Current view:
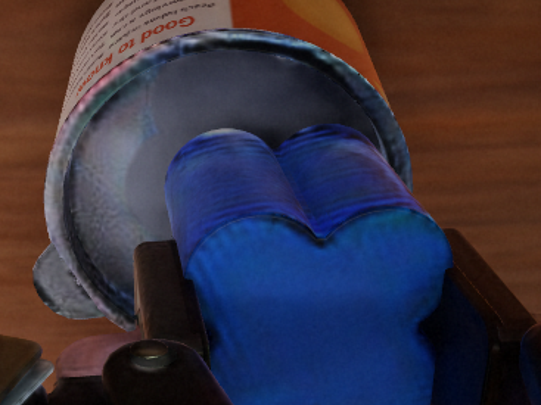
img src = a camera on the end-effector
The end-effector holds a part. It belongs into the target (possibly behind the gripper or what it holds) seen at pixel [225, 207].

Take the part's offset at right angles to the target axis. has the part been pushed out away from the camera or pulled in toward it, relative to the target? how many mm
pushed out away from the camera, 2.4 mm

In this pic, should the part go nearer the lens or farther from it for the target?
Nearer

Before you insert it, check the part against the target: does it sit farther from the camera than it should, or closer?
Farther

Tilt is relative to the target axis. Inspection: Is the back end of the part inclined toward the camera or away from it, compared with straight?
The back end is inclined 6° toward the camera.

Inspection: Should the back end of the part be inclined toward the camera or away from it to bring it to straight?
The back end should be inclined 6° away from the camera.

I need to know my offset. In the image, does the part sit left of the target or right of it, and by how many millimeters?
Right of it, 7.4 mm

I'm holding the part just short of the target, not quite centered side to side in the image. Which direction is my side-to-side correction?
Leftward.

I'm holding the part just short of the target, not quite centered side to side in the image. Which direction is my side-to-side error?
Rightward.

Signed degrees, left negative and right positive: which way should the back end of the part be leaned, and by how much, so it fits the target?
-6°

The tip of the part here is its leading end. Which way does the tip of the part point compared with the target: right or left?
Left
